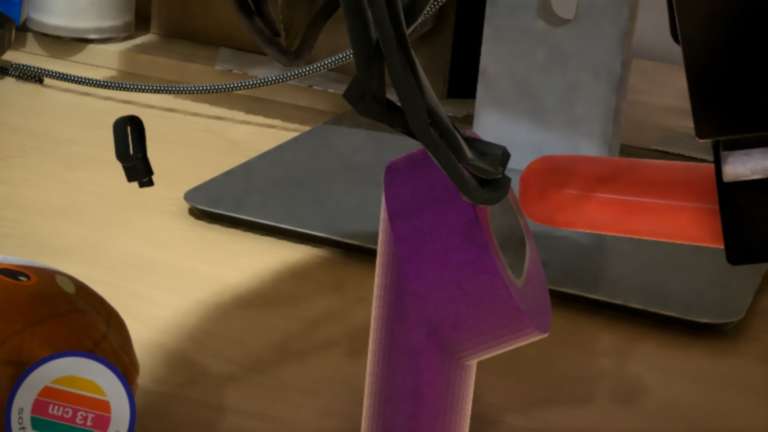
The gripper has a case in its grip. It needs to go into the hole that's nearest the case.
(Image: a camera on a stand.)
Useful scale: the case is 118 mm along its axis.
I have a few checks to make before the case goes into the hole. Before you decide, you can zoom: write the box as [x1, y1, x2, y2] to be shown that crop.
[358, 20, 768, 430]
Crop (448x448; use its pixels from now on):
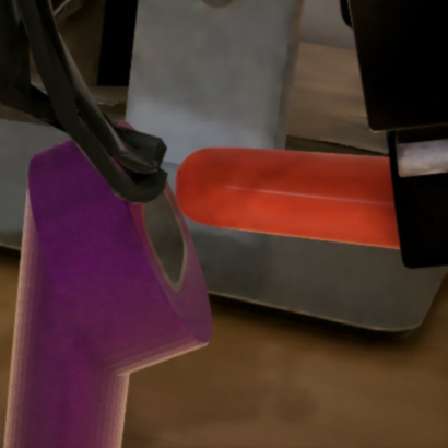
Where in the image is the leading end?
(176, 181)
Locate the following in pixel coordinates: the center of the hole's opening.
(164, 231)
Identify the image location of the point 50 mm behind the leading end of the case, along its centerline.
(355, 198)
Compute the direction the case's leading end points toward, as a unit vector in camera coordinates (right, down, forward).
[-0.97, -0.10, 0.21]
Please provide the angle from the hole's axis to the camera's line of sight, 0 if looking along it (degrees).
78°
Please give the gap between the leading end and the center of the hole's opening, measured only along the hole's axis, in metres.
0.0043 m
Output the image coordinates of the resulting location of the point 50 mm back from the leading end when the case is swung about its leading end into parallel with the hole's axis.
(343, 115)
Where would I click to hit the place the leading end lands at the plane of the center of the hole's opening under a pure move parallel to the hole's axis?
(162, 187)
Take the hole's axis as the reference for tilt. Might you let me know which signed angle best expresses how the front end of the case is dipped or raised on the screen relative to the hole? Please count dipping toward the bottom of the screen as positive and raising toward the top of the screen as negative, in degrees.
-27°
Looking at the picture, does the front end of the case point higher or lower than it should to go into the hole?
higher
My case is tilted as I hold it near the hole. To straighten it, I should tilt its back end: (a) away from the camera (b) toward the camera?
b
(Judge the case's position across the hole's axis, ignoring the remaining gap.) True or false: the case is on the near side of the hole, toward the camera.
False
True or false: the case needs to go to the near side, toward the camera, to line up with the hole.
True
